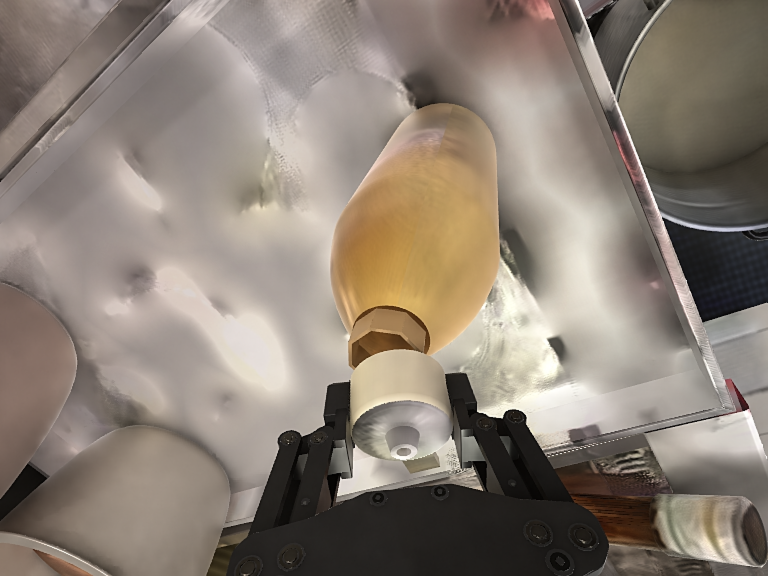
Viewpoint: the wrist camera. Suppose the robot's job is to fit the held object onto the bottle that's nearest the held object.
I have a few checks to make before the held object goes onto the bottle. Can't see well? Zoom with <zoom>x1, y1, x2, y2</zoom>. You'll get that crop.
<zoom>330, 300, 520, 490</zoom>
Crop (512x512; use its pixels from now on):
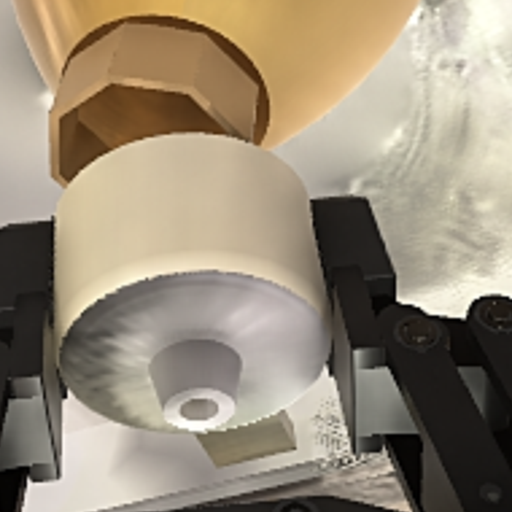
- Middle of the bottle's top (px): (146, 159)
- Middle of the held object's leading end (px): (182, 218)
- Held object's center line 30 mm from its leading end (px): (197, 402)
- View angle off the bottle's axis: 42°
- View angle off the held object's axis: 49°
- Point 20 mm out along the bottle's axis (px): (120, 258)
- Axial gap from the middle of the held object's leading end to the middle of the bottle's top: 6 mm
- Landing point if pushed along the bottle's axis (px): (188, 190)
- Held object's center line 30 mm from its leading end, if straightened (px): (145, 388)
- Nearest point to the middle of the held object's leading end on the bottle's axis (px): (139, 186)
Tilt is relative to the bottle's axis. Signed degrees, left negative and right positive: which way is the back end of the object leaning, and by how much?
+13°
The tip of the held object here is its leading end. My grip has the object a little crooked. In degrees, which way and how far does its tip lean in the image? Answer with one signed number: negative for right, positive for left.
13°
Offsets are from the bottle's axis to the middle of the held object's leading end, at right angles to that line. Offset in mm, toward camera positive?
-4 mm
